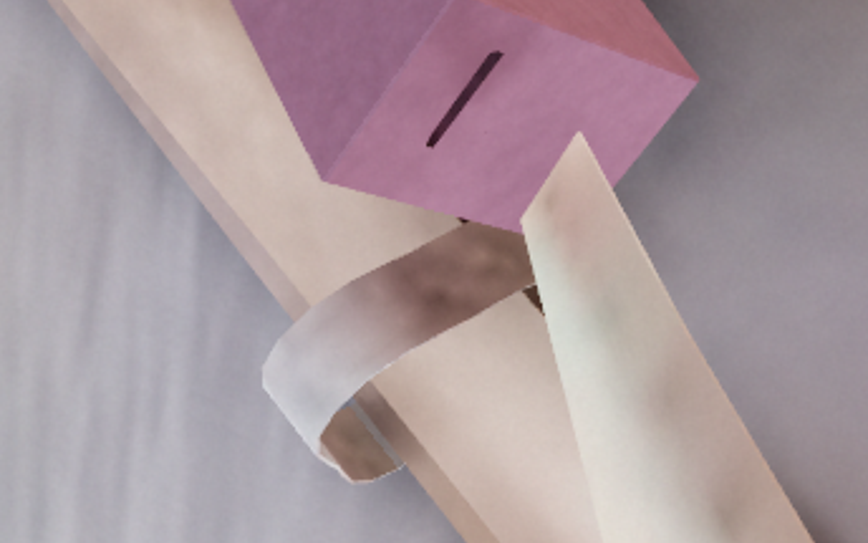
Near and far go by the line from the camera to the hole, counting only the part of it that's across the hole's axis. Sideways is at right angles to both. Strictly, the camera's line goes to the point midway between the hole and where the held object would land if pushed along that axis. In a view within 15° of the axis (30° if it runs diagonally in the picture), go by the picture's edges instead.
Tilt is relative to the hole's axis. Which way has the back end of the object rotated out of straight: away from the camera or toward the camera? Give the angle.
Toward the camera, 30°
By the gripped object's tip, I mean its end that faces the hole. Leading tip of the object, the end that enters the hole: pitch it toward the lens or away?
Toward the lens
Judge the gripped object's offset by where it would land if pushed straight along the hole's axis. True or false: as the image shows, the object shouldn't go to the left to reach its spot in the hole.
False
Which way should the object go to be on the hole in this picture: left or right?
left
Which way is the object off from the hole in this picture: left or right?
right
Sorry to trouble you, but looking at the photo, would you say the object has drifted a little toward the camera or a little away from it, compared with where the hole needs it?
away
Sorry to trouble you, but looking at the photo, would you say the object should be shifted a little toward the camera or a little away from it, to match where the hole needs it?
toward
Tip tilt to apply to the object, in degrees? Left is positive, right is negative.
+4°
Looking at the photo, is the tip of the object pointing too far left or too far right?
It's pointing too far right.
